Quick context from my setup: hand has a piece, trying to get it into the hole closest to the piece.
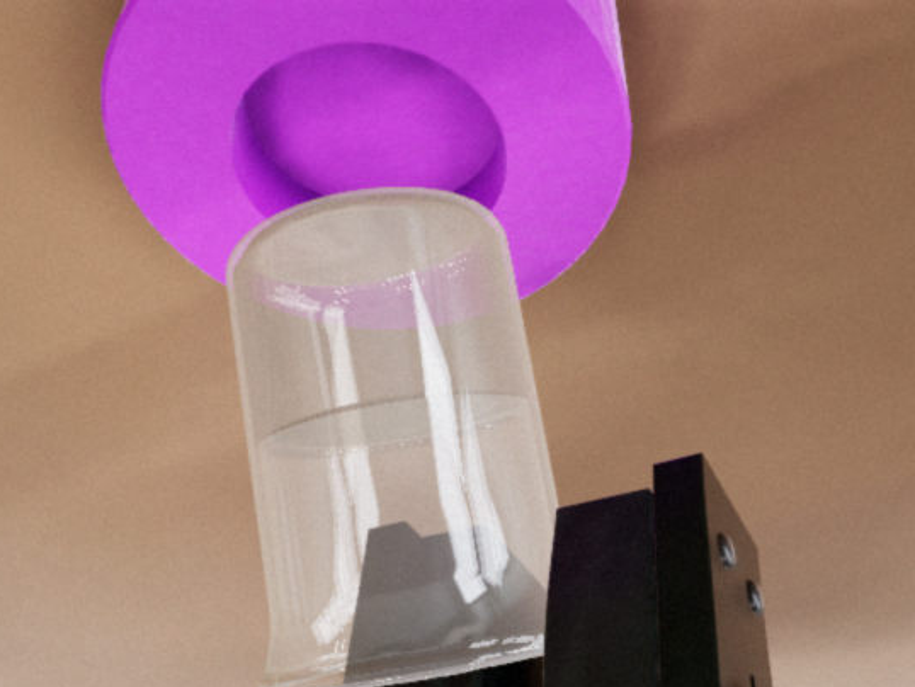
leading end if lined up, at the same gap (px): [362, 226]
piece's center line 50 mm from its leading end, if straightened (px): [321, 628]
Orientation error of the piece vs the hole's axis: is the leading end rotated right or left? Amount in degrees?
left, 15 deg
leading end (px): [363, 237]
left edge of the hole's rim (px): [229, 145]
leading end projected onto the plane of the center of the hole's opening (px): [370, 176]
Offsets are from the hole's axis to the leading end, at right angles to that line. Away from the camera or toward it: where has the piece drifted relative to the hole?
Away from it
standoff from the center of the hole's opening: 11.1 mm
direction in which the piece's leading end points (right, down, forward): [-0.17, -0.97, 0.19]
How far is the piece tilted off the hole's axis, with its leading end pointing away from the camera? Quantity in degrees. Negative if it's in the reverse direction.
-23
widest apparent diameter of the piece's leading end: 266 px
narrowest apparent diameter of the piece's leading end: 100 px
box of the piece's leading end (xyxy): [229, 177, 493, 284]
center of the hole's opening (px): [369, 164]
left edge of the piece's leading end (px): [229, 252]
